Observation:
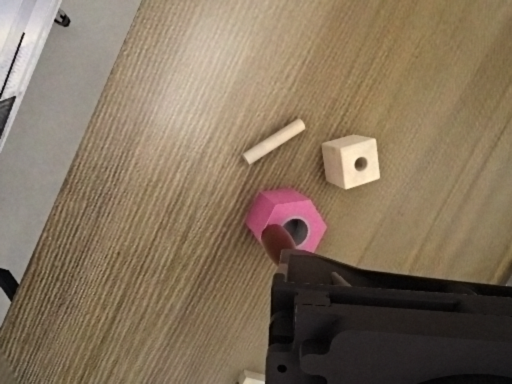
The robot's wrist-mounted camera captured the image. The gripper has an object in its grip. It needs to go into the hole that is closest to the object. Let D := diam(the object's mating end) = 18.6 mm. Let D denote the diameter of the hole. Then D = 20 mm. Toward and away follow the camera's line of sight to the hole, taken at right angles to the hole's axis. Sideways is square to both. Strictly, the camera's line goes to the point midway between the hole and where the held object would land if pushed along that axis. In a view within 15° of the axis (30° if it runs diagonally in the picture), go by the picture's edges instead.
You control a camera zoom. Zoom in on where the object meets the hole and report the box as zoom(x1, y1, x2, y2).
zoom(210, 180, 320, 290)
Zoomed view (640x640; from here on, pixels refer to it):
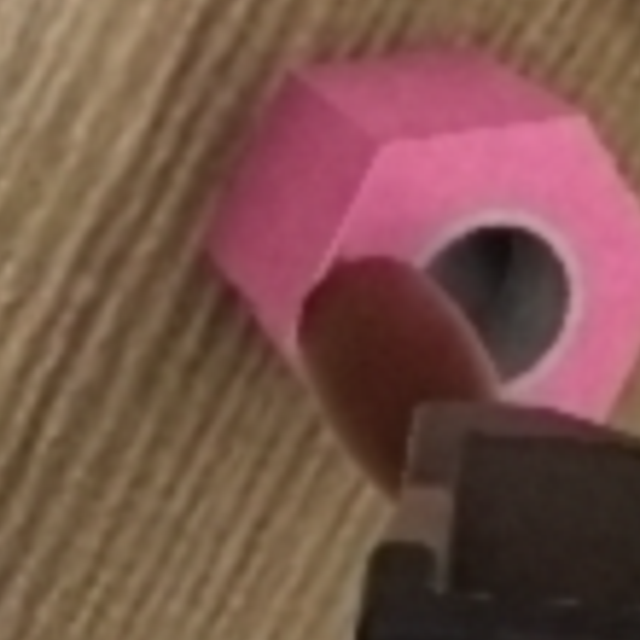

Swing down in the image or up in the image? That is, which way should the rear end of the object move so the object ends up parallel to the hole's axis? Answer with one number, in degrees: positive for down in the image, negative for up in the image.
-7

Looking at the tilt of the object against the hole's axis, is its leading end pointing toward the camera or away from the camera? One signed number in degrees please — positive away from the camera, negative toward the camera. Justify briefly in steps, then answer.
Leading end at (371, 325)
20 mm back along its center line: (407, 397)
If it were straight, that would be at (438, 394)
The difference has a component of 19.3 px toward the camera
At about 8.28 px/mm, that's 19.3 / 8.28 = 2.3 mm
Its rear end leans asin(2.3 / 20) = 7° that way, so its leading end points away from the camera
Answer: 7

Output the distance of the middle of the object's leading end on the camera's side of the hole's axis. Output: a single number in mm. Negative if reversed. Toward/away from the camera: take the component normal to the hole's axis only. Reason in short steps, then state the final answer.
Leading end at (371, 325), hole at (490, 307)
Gap along the axis ≈ 1.5 mm
Pushed straight in, it lands at (366, 321)
Its miss has a component of 80.9 px toward the camera
Scale that way ≈ 7.6 px/mm
Offset = 80.9 / 7.6 = 10.6 mm
Answer: 10.6

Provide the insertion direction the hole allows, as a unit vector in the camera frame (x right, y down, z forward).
[-0.30, -0.25, 0.92]

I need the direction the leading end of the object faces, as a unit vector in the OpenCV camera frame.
[-0.14, -0.25, 0.96]

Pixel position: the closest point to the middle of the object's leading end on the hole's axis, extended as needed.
(495, 311)
